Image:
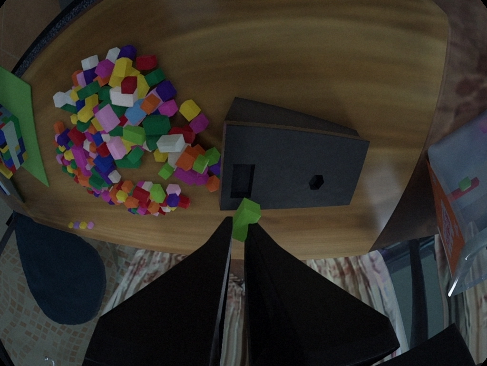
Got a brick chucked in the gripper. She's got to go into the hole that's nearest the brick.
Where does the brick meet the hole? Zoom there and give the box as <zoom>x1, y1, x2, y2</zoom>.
<zoom>190, 140, 300, 250</zoom>
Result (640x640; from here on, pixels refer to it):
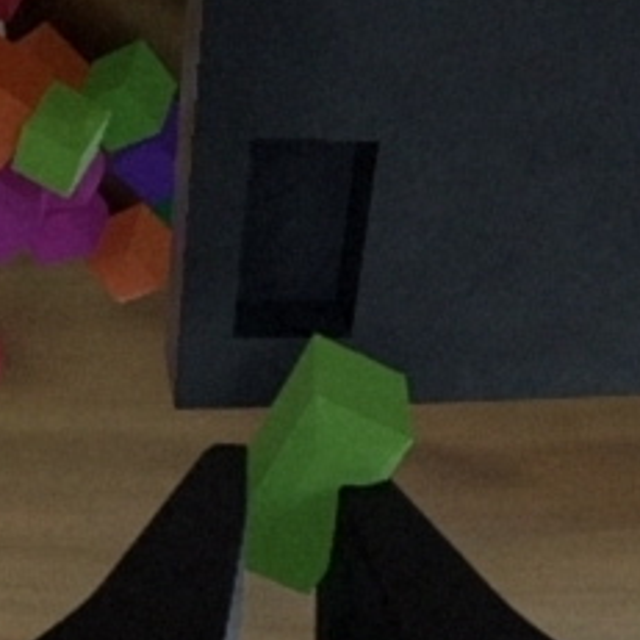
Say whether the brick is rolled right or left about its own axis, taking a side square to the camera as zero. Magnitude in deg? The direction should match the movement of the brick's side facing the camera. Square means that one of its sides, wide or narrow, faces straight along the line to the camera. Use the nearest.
27.2 deg right
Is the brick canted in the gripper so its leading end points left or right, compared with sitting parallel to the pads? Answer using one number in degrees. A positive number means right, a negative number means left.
2.0
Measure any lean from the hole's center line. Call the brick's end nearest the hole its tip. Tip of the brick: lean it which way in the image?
Left
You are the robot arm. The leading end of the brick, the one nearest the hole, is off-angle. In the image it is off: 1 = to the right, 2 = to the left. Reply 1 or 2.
1
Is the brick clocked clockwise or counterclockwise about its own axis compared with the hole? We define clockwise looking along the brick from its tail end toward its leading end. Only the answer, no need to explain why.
Clockwise
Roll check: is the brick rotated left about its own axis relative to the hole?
No
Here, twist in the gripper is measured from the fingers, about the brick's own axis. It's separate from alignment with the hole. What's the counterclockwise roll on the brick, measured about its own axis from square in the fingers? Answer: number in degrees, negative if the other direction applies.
-23.1
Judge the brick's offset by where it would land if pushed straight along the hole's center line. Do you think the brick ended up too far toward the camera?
No
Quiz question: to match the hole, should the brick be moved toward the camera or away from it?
Toward it
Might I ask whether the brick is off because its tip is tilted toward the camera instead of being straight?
No
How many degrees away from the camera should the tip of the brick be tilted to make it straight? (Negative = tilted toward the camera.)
-8.8°
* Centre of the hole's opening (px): (303, 242)
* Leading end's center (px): (312, 433)
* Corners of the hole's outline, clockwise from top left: (251, 137), (379, 141), (351, 337), (232, 338)
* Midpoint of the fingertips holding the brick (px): (282, 507)
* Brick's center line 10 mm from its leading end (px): (311, 504)
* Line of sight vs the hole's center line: 29.3 deg
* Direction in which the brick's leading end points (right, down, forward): [0.01, -0.38, 0.93]
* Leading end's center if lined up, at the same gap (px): (338, 322)
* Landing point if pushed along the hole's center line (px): (281, 346)
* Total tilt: 13.0 deg
